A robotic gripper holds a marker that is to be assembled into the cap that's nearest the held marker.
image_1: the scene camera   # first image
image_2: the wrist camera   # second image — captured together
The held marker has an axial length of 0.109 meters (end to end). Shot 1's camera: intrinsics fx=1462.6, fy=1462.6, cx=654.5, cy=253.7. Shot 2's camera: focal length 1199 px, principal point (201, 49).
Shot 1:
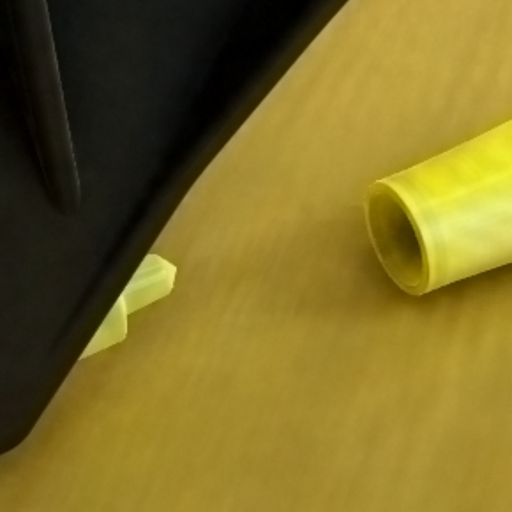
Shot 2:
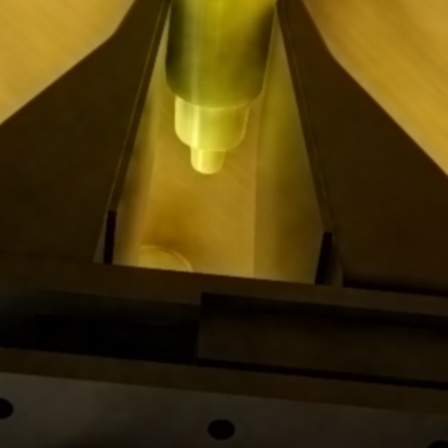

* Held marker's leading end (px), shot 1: (176, 267)
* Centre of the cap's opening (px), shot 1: (395, 239)
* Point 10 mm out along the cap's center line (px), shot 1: (326, 267)
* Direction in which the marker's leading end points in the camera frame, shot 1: [0.76, -0.35, 0.56]
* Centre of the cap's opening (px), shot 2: (151, 273)
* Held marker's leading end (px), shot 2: (205, 173)
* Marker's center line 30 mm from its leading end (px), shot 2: (219, 22)
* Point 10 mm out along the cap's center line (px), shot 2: (155, 231)
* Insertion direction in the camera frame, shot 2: [-0.09, 0.84, 0.53]
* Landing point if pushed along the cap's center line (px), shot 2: (193, 285)
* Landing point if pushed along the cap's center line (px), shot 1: (362, 197)
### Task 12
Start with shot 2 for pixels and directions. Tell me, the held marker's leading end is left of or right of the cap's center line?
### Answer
Right
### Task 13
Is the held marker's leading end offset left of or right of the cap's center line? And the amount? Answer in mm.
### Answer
Right, 8 mm
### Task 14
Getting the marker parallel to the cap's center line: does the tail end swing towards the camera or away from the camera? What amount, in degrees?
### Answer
Away, 1°
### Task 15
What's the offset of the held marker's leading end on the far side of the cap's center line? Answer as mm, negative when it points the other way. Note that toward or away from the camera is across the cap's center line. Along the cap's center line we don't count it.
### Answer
-2
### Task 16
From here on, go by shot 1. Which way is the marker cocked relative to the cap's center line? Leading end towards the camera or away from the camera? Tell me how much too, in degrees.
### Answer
Away, 1°
